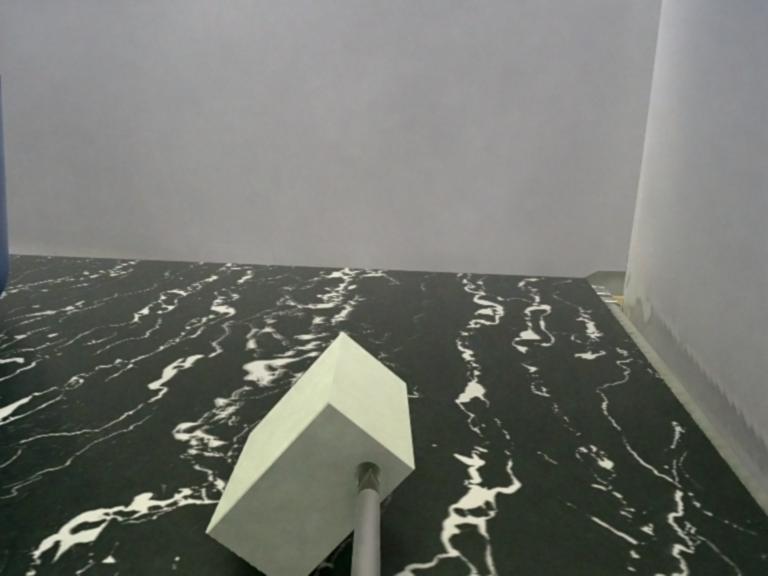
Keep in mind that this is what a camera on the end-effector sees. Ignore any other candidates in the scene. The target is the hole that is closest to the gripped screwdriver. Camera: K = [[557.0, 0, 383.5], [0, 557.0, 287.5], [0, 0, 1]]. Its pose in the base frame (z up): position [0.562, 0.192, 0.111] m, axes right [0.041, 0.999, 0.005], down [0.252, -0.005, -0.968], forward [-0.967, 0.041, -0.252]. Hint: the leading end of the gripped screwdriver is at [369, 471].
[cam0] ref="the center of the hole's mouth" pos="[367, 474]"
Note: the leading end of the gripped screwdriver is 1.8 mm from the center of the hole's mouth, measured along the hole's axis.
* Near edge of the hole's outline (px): [367, 461]
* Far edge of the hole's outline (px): [366, 487]
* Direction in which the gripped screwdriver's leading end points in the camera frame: [-0.01, -0.13, 0.99]
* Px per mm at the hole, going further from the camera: 3.0
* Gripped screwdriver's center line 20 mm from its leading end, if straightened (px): [367, 516]
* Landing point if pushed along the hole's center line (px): [369, 467]
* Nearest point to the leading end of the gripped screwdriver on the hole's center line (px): [367, 478]

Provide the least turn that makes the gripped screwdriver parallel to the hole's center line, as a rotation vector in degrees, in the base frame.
[0, 7, 0]

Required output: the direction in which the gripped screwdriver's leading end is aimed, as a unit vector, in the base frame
[-0.99, 0.03, -0.12]

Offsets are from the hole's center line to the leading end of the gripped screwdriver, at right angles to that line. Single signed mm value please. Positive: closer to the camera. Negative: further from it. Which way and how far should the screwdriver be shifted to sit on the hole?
-2.3

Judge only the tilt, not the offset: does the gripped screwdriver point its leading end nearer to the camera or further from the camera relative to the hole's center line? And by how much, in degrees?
Further, 7°
